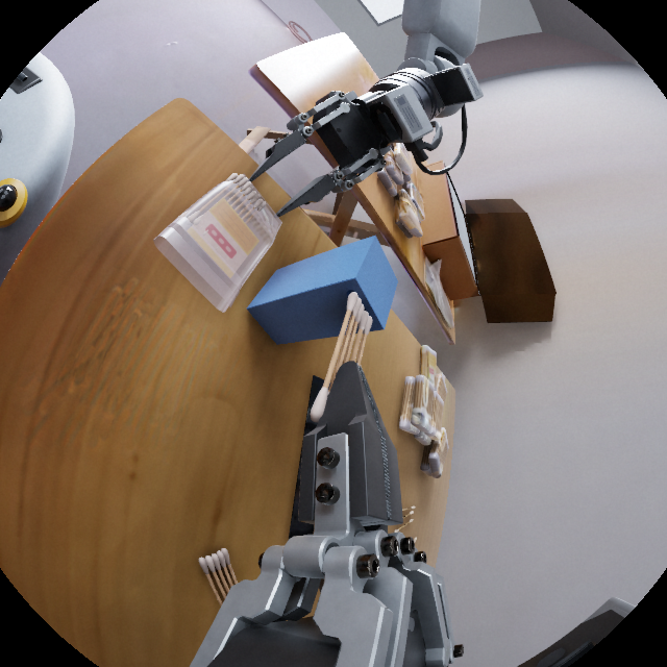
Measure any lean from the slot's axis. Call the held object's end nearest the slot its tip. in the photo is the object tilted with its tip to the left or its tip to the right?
left
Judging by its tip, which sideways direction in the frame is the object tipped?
Left
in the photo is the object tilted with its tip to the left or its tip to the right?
left
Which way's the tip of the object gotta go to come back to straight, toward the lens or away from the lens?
Toward
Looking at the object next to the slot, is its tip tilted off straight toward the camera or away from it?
Its tip is tilted off away from the camera.
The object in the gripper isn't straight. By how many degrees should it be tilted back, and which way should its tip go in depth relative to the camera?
4°, tip toward the camera
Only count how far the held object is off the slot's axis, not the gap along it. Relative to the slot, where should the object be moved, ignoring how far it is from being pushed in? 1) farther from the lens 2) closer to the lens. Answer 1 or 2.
1
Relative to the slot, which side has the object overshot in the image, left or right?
Right
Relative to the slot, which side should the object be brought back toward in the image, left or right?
Left
